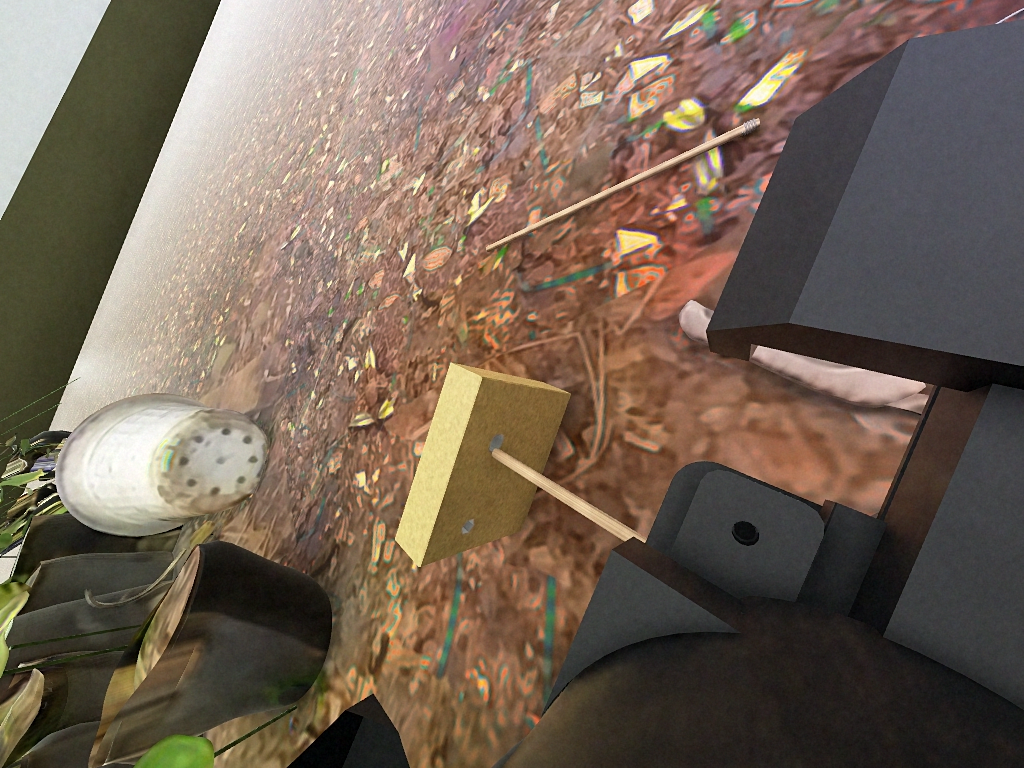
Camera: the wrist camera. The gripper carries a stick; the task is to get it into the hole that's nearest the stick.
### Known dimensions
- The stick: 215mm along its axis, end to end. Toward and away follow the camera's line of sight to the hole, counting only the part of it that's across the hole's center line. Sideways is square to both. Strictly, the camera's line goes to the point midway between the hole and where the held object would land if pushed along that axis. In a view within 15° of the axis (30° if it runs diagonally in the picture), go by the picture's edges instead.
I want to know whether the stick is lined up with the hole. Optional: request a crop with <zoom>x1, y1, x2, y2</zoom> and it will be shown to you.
<zoom>450, 390, 550, 490</zoom>
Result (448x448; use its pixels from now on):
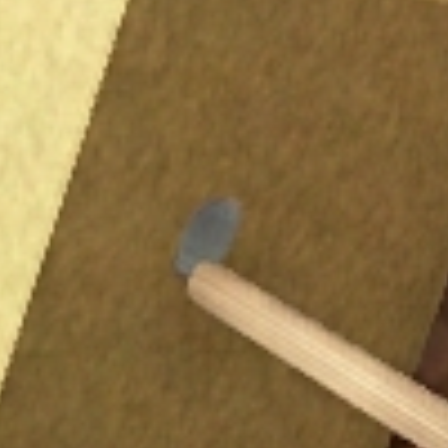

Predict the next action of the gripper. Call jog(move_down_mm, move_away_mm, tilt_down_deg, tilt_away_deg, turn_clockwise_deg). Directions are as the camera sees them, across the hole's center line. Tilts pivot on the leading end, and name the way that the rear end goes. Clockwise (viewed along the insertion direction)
jog(-4.3, 2.5, 1, 0, 0)

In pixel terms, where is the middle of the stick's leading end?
(200, 278)

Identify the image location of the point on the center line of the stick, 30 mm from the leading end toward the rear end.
(400, 403)

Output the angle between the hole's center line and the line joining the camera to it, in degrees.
54°

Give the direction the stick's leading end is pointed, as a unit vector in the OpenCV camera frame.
[-0.72, -0.31, 0.62]

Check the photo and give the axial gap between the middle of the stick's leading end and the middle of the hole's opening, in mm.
3.8 mm

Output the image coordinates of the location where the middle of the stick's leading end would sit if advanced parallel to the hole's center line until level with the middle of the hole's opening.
(177, 264)

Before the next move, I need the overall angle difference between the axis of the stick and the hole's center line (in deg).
1°
